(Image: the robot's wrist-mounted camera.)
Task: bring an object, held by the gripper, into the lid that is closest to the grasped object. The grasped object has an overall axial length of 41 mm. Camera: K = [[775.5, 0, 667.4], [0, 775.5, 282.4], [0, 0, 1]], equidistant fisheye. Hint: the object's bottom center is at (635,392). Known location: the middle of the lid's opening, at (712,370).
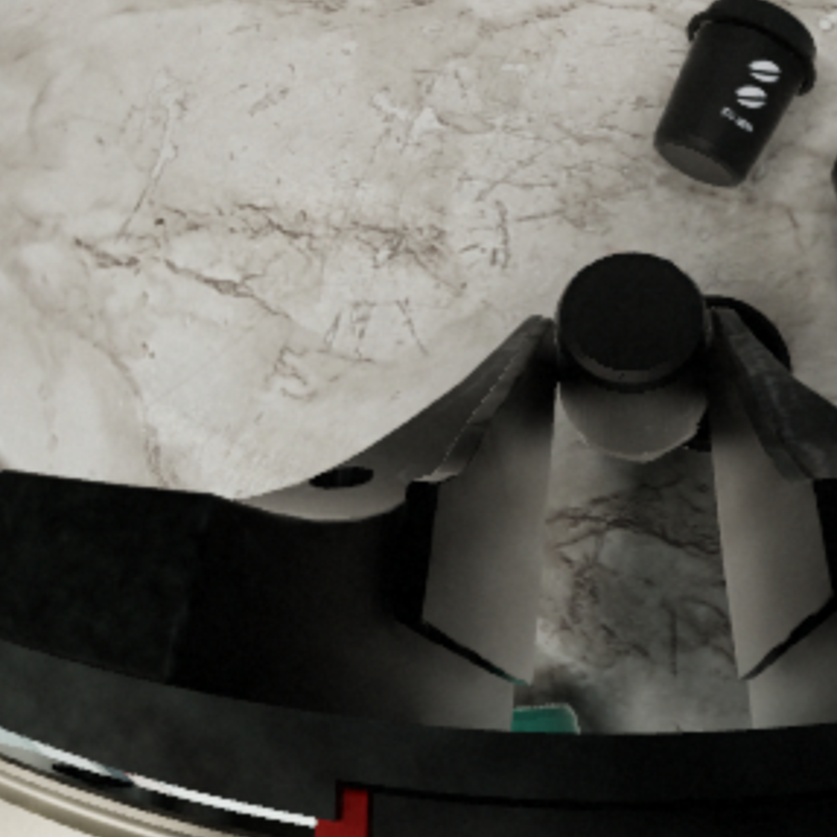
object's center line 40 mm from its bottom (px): (631,315)
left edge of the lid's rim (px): (640,370)

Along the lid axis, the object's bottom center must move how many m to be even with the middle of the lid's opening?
Can't tell exactly when looking along the axis: probably 0.0010 to 0.0200 m. A look from the side would settle it.
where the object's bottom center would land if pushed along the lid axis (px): (635,400)

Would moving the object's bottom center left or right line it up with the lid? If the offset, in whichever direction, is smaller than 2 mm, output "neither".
right

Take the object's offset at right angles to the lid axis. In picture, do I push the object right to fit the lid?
Yes

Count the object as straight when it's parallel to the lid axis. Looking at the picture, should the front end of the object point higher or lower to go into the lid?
higher

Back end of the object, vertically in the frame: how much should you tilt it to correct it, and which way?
6°, down

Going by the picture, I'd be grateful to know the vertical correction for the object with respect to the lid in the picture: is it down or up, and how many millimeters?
Up, 6.9 mm
